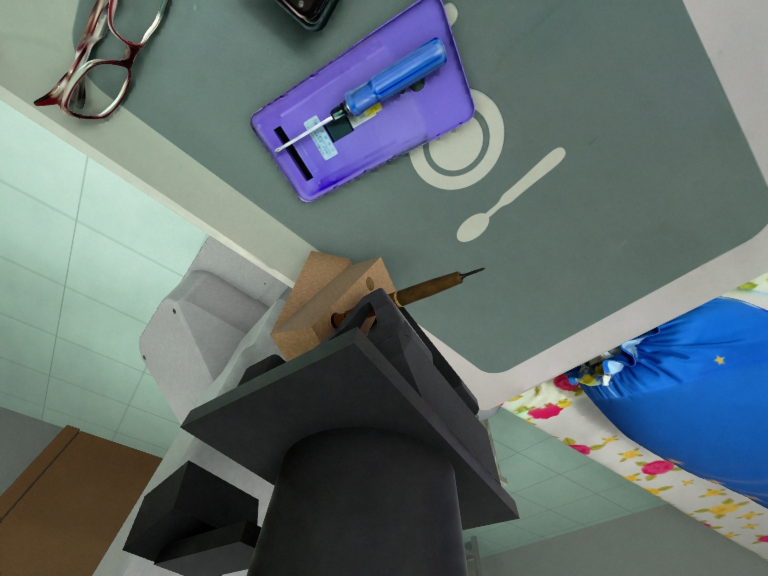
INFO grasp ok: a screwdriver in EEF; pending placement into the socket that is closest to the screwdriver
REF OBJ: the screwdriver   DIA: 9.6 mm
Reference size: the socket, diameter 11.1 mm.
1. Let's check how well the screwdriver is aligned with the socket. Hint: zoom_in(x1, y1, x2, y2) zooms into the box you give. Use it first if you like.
zoom_in(290, 290, 390, 390)
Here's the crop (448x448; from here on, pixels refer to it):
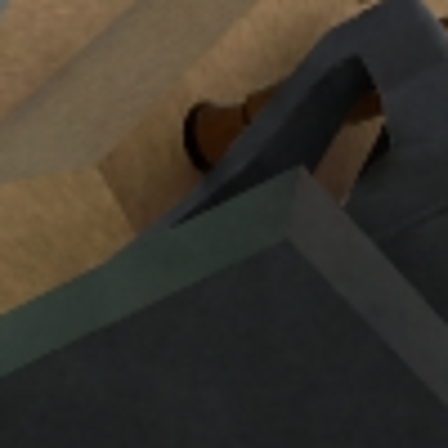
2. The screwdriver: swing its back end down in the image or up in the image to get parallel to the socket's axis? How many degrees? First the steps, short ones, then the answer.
Leading end at (216, 138)
10 mm back along its center line: (268, 119)
If it were straight, that would be at (271, 128)
The difference has a component of 9.0 px up in the image
At about 7.16 px/mm, that's 9.0 / 7.16 = 1.3 mm
Its back end leans asin(1.3 / 10) = 7° that way, so its leading end points down in the image
Answer: Down, 7 degrees
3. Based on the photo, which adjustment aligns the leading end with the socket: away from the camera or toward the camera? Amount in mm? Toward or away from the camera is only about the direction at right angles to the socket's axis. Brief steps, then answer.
Leading end at (216, 138), socket at (208, 138)
Gap along the axis ≈ 2.7 mm
Pushed straight in, it lands at (202, 140)
Its miss has a component of 7.2 px toward the camera
Scale that way ≈ 4.54 px/mm
Offset = 7.2 / 4.54 = 1.6 mm
Answer: Away, 1.6 mm
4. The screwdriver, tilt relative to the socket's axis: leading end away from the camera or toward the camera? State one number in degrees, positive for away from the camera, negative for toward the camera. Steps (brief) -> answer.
If it were straight, the screwdriver would be seen about 50° from end-on
It's seen about 49° from end-on
Its back end leans 50 - 49 = 1° toward the camera, so its leading end points away from the camera
Answer: 1
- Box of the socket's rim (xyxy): [182, 100, 233, 176]
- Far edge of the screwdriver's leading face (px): (238, 134)
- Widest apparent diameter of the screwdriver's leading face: 67 px
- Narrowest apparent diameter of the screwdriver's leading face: 44 px
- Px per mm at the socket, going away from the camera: 4.5
